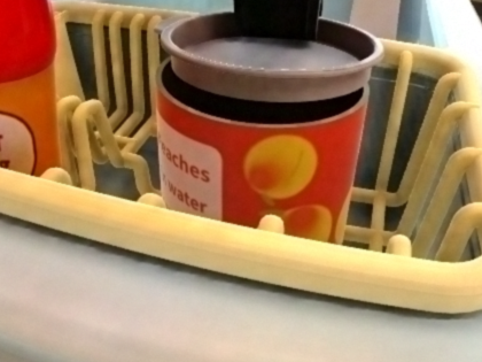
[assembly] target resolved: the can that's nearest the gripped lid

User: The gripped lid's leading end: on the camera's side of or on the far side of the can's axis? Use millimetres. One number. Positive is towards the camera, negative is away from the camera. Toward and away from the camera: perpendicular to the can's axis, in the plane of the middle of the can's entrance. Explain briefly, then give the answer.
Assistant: Bottom at [271, 64], can at [262, 76]
Gap along the axis ≈ 3.2 mm
Pushed straight in, it lands at [270, 74]
Its miss has a component of 2.8 px away from the camera
Scale that way ≈ 1.33 px/mm
Offset = 2.8 / 1.33 = 2.1 mm
So: -2.1

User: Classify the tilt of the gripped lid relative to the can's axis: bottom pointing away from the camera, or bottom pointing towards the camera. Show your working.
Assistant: Bottom at [271, 64]
10 mm back along its center line: [273, 31]
If it were straight, that would be at [273, 32]
The difference has a component of 0.7 px away from the camera
At about 1.1 px/mm, that's 0.7 / 1.1 = 0.6 mm
Its tail end leans asin(0.6 / 10) = 3° that way, so its bottom points towards the camera
So: Towards

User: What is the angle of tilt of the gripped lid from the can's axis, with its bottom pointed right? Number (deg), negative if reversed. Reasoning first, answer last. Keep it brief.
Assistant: Bottom at [271, 64]
10 mm back along its center line: [273, 31]
If it were straight, that would be at [273, 32]
The difference has a component of 0.6 px left
At about 3.44 px/mm, that's 0.6 / 3.44 = 0.2 mm
Its tail end leans asin(0.2 / 10) = 1° that way, so its bottom points right
So: 1

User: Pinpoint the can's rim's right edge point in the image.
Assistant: [363, 84]

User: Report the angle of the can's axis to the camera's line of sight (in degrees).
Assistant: 67°

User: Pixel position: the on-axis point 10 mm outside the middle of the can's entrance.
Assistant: [265, 44]

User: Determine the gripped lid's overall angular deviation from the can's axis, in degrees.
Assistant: 4°
